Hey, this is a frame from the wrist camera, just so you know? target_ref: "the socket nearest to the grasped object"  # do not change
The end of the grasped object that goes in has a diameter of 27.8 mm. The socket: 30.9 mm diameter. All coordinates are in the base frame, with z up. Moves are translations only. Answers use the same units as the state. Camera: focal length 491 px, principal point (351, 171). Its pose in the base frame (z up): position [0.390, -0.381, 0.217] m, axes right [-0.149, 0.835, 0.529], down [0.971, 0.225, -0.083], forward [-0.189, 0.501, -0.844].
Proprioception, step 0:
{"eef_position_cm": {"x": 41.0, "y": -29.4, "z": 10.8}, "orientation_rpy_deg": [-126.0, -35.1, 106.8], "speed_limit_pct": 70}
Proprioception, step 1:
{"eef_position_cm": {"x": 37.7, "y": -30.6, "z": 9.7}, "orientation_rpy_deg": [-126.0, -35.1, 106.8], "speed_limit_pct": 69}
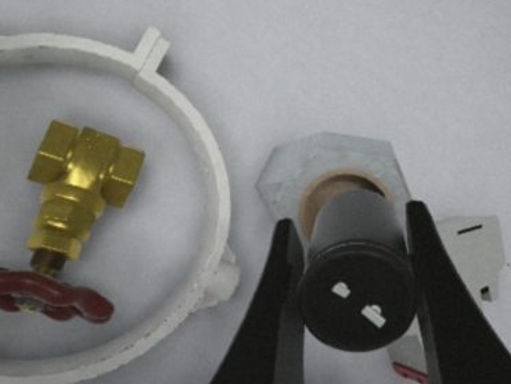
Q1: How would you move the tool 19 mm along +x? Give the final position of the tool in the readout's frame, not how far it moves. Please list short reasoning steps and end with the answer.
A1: Now at {"x": 37.7, "y": -30.6, "z": 9.7}
Move by {"x": 1.9, "y": 0.0, "z": 0.0}
x: 37.7 + 1.9 = 39.6
y: -30.6 + 0.0 = -30.6
z: 9.7 + 0.0 = 9.7
Answer: {"x": 39.6, "y": -30.6, "z": 9.7}
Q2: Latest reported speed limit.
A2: 69%
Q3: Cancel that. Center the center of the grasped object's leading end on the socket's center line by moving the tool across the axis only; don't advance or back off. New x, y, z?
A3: {"x": 38.0, "y": -30.8, "z": 9.4}
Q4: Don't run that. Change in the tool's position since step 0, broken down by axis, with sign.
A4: {"x": -3.3, "y": -1.2, "z": -1.1}
